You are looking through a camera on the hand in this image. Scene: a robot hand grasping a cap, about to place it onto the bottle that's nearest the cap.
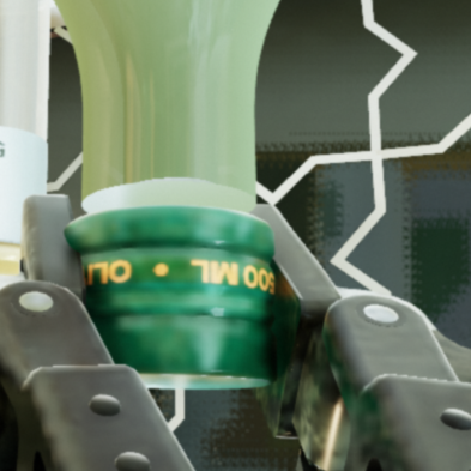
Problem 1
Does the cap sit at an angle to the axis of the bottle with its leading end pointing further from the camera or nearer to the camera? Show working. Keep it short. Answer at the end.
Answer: If it were straight, the cap would be seen about 76° from end-on
It's seen about 78° from end-on
Its rear end leans 78 - 76 = 2° further from the camera, so its leading end points nearer to the camera
Final answer: Nearer
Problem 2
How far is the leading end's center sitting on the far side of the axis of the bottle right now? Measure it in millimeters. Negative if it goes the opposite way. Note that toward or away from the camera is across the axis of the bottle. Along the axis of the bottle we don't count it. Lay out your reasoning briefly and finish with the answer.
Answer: Leading end at (166, 227), bottle at (167, 205)
Gap along the axis ≈ 2.3 mm
Pushed straight on, it lands at (166, 212)
Its miss has a component of 6.7 px further from the camera
Scale that way ≈ 1.75 px/mm
Offset = 6.7 / 1.75 = 3.8 mm
Final answer: 3.8
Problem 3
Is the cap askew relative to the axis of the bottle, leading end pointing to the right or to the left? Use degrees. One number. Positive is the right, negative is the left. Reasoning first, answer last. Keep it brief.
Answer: Leading end at (166, 227)
20 mm back along its center line: (166, 360)
If it were straight, that would be at (166, 360)
The difference has a component of 0.1 px to the left
At about 6.98 px/mm, that's 0.1 / 6.98 = 0.0 mm
Its rear end leans asin(0.0 / 20) = 0° that way
Final answer: 0
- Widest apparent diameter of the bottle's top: 176 px
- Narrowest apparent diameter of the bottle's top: 46 px
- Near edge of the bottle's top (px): (167, 180)
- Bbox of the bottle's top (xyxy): [81, 180, 257, 226]
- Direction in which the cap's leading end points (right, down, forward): [0.04, -0.98, 0.21]
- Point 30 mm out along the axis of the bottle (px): (168, 412)
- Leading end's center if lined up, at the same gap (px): (167, 220)
